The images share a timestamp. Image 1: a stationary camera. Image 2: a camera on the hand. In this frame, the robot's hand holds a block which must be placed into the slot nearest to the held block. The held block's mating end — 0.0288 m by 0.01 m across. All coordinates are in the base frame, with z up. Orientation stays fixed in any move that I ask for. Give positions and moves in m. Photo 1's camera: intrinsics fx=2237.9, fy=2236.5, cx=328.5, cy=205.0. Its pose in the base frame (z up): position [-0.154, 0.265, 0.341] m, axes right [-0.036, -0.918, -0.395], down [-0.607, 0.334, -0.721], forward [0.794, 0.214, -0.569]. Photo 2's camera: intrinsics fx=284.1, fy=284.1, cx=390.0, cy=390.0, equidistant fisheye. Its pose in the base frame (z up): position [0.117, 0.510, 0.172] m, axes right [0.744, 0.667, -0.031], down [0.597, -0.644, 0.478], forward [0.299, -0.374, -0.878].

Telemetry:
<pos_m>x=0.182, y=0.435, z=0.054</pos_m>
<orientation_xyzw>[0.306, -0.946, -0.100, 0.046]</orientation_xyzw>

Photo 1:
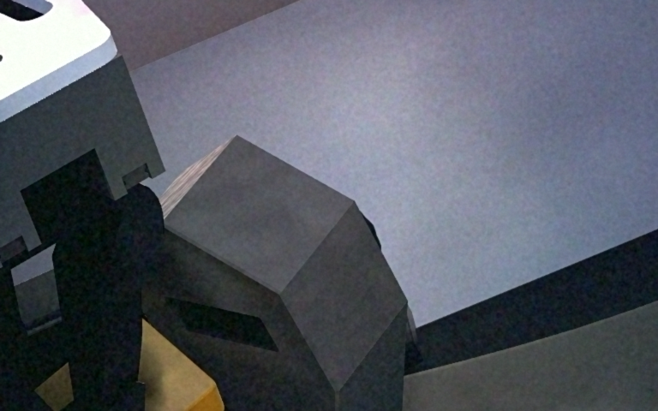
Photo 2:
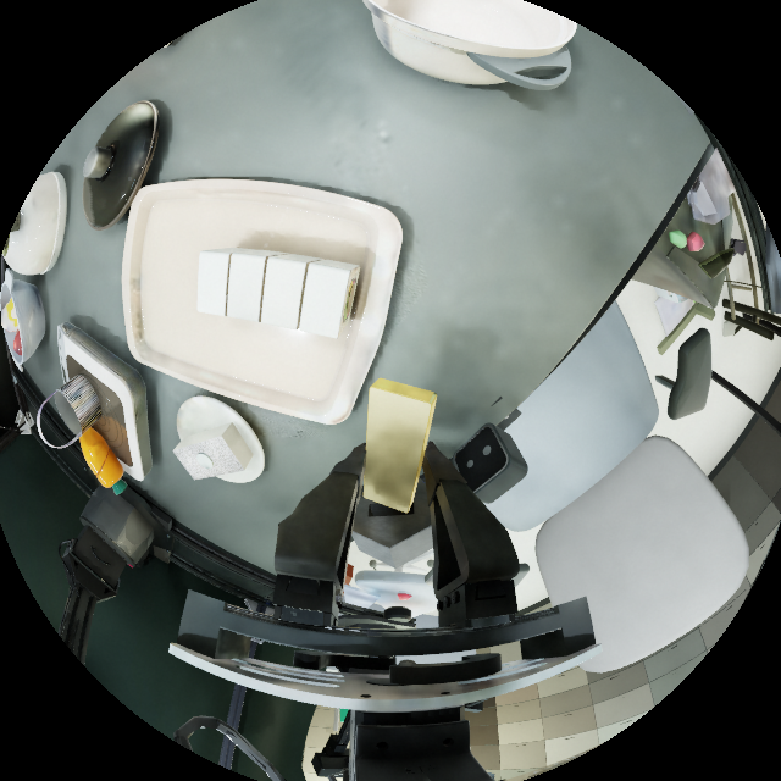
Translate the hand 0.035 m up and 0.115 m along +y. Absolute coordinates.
x=0.182, y=0.550, z=0.089

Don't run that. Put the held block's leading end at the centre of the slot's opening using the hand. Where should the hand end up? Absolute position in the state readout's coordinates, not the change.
x=0.192, y=0.427, z=0.051

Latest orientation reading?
[0.306, -0.946, -0.100, 0.046]
